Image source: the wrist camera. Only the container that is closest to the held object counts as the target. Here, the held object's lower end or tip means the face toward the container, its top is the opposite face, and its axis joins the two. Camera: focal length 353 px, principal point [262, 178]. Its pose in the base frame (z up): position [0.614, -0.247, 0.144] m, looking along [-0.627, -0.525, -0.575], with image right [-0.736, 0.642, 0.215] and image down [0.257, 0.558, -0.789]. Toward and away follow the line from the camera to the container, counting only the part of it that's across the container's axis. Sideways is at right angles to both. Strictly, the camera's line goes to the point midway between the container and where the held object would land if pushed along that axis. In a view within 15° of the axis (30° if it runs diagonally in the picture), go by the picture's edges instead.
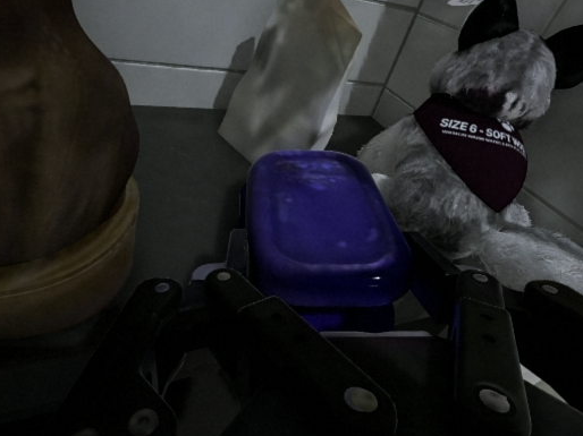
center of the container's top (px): [308, 242]
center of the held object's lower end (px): [316, 215]
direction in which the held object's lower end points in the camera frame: [-0.02, 0.84, 0.54]
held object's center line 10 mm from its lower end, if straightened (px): [322, 200]
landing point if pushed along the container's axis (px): [308, 235]

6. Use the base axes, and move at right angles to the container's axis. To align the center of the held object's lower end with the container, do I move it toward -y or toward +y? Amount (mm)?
+y, 3 mm

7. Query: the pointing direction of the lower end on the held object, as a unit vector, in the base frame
[-0.11, 0.17, -0.98]

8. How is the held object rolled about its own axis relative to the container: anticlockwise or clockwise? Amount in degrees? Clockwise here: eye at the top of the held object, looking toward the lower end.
clockwise, 1.4 degrees

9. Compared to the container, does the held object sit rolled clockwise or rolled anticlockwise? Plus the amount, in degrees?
clockwise, 1.4 degrees

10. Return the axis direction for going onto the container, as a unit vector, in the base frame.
[0.00, 0.00, -1.00]

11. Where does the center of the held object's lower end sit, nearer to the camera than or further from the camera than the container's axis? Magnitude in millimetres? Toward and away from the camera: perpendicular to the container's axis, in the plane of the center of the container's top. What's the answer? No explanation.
further, 5 mm

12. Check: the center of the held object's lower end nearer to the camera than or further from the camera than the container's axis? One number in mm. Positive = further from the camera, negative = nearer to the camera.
5

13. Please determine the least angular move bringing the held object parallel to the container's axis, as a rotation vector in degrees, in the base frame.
[-10, -6, 0]

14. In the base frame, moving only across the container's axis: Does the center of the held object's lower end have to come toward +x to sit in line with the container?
yes
